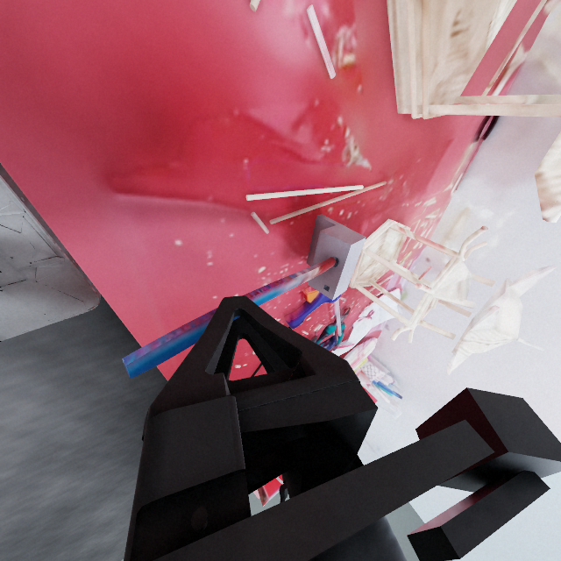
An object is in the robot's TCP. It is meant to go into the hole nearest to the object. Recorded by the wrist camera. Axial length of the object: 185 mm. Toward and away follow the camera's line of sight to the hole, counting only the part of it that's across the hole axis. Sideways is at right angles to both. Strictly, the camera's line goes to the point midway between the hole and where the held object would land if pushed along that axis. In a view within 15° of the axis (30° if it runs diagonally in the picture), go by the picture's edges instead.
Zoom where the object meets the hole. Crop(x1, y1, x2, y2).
crop(270, 210, 370, 310)
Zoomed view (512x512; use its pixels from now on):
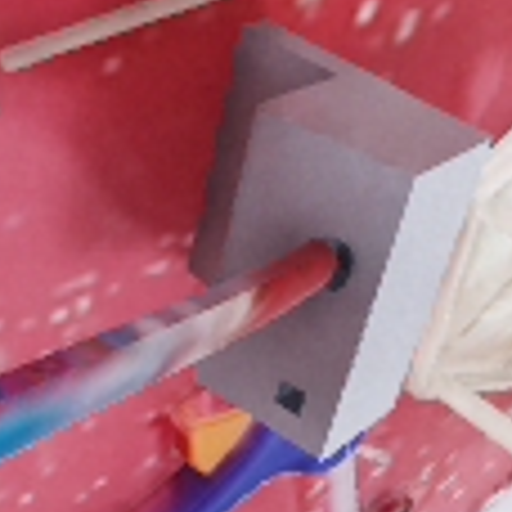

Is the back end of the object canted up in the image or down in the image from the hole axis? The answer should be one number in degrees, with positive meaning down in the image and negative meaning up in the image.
-1

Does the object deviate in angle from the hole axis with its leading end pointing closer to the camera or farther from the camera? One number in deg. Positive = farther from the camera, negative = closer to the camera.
5

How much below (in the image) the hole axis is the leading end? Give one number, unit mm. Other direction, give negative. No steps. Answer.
-1.6

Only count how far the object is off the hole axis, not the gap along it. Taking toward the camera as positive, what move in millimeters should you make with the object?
2.6 mm

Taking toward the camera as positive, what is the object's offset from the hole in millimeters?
-2.6 mm

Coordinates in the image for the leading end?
(316, 262)

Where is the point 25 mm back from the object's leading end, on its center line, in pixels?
(251, 296)

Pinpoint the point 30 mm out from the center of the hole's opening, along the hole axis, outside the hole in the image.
(242, 312)

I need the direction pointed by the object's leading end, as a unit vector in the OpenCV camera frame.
[0.66, -0.32, 0.68]

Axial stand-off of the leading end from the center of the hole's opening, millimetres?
0.2 mm

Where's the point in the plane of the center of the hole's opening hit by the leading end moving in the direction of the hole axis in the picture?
(317, 262)
